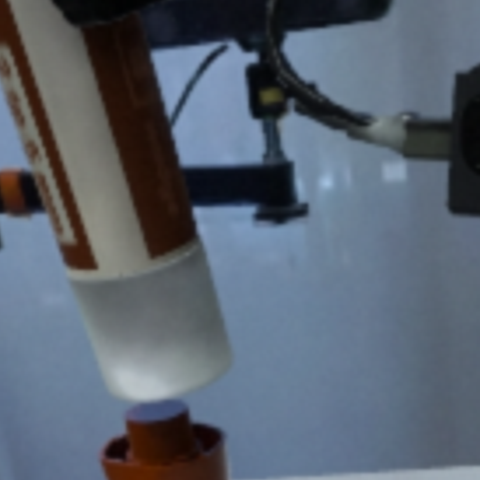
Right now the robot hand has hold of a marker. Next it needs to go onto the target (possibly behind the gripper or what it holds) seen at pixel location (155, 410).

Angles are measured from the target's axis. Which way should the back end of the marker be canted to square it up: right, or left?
It should be canted right.
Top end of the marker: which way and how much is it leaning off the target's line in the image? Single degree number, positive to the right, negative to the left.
-5.9°
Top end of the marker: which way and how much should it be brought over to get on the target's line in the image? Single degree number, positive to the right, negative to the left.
5.9°
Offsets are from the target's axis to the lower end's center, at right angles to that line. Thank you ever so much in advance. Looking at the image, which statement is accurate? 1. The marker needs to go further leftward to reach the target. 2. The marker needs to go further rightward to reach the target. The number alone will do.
1
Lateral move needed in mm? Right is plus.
-3 mm
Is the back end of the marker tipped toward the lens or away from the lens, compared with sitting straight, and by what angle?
Toward the lens, 4.0°
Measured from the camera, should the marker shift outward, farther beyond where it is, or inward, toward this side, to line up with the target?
Outward
